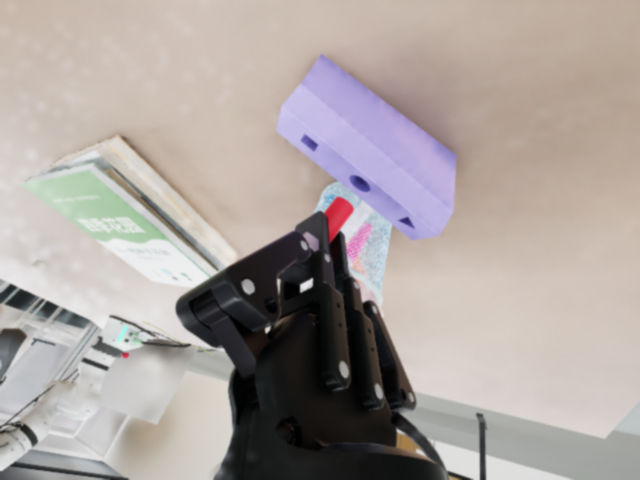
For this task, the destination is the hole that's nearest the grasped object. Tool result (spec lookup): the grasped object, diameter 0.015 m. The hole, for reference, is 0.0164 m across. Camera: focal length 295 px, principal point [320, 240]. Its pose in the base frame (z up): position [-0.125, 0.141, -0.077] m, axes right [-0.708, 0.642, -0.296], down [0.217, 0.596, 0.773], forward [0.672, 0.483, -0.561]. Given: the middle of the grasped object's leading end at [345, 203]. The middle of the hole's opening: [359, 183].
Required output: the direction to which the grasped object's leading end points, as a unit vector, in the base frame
[-0.46, 0.00, -0.89]

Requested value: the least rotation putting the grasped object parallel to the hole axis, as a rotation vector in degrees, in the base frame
[0, -3, 0]
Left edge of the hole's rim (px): [349, 176]
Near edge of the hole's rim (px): [363, 178]
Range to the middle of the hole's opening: 20.5 cm

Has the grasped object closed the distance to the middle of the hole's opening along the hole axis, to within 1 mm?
No
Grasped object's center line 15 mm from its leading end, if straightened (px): [332, 220]
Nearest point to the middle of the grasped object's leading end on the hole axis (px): [345, 204]
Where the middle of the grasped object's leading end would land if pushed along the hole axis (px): [359, 182]
